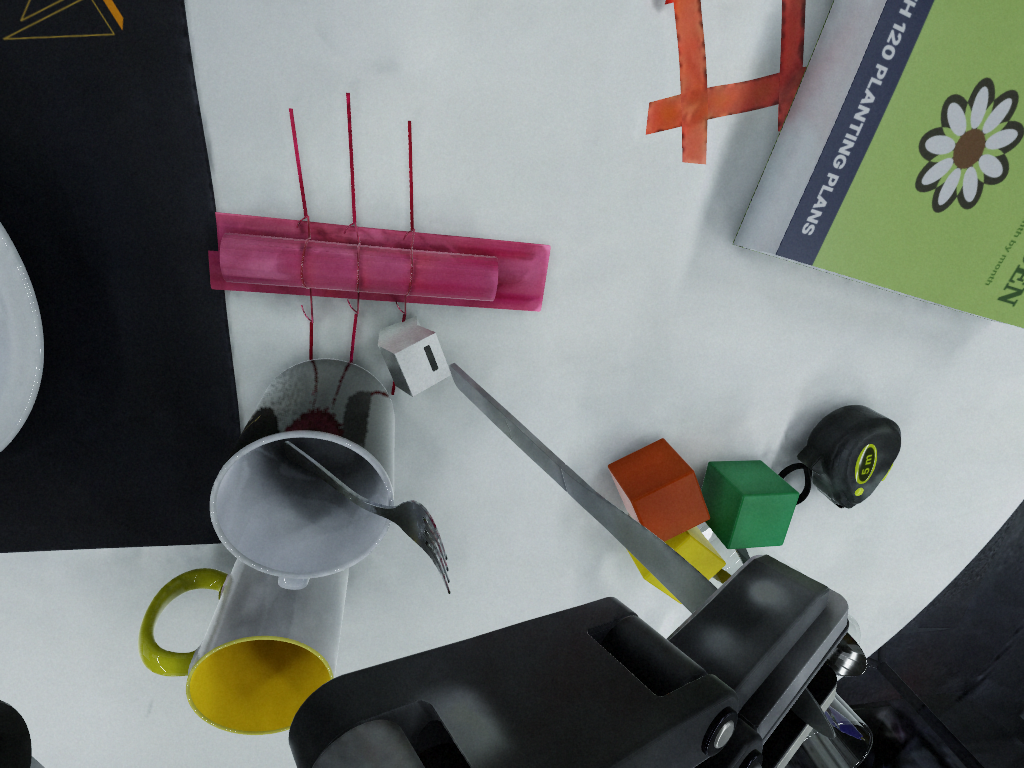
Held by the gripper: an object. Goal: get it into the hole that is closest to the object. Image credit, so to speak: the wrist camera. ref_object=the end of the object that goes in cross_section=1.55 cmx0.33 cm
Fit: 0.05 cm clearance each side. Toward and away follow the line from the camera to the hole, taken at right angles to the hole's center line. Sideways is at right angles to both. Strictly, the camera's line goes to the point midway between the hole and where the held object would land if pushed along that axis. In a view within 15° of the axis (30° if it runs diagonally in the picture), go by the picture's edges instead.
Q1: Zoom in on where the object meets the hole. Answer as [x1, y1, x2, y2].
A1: [370, 280, 530, 440]
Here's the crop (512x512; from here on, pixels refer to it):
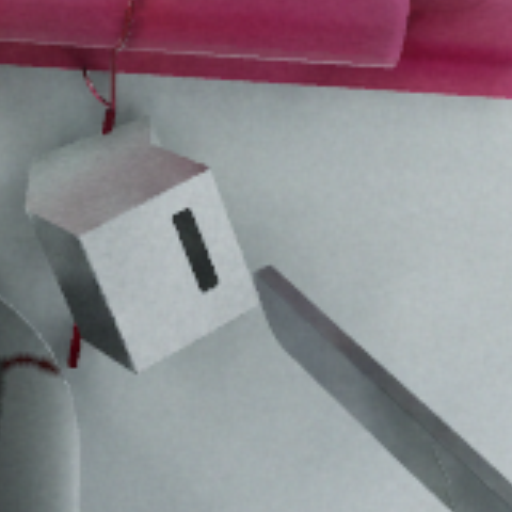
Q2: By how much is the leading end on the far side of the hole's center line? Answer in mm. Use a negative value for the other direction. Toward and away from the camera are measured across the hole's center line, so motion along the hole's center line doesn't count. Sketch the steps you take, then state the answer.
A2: Leading end at (269, 300), hole at (196, 250)
Gap along the axis ≈ 30.8 mm
Pushed straight in, it lands at (187, 258)
Its miss has a component of 4.5 px towards the camera
Scale that way ≈ 4.86 px/mm
Offset = 4.5 / 4.86 = 0.9 mm
Final answer: -0.9
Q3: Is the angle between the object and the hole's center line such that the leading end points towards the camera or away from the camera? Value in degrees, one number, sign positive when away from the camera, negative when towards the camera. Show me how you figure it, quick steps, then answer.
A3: If it were straight, the object would be seen about 33° from end-on
It's seen about 28° from end-on
Its tail end leans 33 - 28 = 5° towards the camera, so its leading end points away from the camera
Final answer: 5
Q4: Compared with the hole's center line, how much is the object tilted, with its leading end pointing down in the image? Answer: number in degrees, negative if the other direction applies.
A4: -7
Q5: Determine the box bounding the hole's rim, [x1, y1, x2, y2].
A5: [170, 206, 220, 294]
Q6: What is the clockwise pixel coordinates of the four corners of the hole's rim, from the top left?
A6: (170, 216), (190, 206), (220, 284), (201, 294)
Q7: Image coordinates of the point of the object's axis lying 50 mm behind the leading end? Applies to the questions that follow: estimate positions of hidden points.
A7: (392, 413)
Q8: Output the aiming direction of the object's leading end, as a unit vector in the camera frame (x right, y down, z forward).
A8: [-0.44, -0.34, 0.83]
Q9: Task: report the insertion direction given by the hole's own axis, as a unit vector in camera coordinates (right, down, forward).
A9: [-0.57, -0.26, 0.78]
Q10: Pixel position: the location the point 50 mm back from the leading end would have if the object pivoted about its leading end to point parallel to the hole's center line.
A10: (437, 384)
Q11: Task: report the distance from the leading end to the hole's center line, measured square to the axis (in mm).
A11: 2.2 mm
